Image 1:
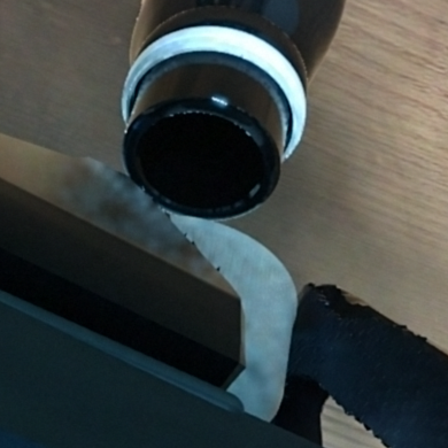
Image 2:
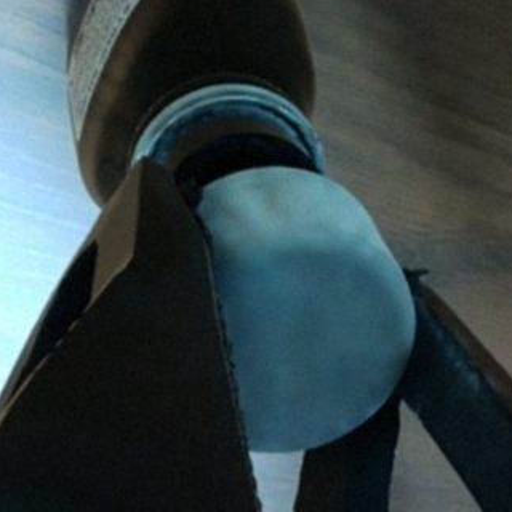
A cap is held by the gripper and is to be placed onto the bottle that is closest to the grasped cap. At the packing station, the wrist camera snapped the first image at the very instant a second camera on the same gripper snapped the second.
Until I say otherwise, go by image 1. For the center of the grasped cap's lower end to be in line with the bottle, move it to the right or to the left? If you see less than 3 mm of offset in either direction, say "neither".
neither
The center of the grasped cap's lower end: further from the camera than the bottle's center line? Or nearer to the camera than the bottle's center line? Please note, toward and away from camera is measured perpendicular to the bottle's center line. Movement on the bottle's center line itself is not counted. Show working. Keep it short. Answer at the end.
Image 1: leading end at (185, 293), bottle at (199, 165)
Image 2: leading end at (264, 279), bottle at (244, 215)
Let g be the gap along the axis, d the offset away from image 1's camera, and s the offset to the right in image 1
s ≈ 2.1 mm
In image 1 it looks 16.9 mm out along the axis: 0.67 g + 0.74 d - 0.01 s = 16.9
In image 2 it looks 8.0 mm out along the axis: 0.45 g - 0.77 d - 0.46 s = 8.0
Solving: g = 23.2 mm, d = 1.9 mm
So: Further
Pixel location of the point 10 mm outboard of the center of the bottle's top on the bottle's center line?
(188, 212)
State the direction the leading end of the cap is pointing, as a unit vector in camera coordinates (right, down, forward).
[0.23, -0.77, 0.60]
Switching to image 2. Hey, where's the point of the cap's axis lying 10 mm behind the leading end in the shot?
(282, 320)
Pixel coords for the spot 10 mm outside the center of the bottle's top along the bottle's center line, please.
(257, 247)
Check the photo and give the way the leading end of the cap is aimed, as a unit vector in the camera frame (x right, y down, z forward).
[-0.23, -0.35, 0.91]
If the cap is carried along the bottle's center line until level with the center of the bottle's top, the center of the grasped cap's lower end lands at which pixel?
(231, 201)
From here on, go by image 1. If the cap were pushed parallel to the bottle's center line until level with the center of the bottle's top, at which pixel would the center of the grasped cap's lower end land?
(210, 178)
